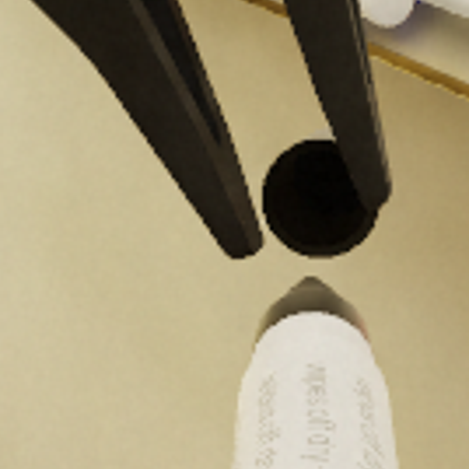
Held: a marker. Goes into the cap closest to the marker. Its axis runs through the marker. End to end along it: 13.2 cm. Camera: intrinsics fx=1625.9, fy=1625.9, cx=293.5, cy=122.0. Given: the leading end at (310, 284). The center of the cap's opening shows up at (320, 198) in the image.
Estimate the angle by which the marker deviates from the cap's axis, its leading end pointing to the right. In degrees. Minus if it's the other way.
-4

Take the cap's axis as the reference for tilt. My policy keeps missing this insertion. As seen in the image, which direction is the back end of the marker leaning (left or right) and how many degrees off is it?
Right, 4 degrees

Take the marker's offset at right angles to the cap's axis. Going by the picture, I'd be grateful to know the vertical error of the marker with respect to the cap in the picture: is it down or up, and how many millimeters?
Down, 6.9 mm

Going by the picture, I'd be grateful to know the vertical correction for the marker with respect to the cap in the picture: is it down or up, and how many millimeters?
Up, 6.9 mm

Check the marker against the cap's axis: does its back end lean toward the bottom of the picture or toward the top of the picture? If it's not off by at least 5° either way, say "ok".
Down

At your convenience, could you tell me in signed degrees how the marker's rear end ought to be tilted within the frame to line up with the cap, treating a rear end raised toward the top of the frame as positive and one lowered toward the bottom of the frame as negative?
+11°

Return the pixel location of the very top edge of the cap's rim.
(320, 150)

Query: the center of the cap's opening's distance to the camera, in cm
23.9 cm

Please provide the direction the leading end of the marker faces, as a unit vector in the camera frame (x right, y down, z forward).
[0.00, -0.26, 0.97]

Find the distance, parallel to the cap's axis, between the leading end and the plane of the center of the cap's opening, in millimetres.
Hard to tell when looking along the axis: about 18 to 43 mm. A side view would help.

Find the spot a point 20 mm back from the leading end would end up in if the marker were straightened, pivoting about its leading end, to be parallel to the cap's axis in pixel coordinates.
(298, 314)

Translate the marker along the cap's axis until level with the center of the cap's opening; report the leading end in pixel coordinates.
(326, 245)
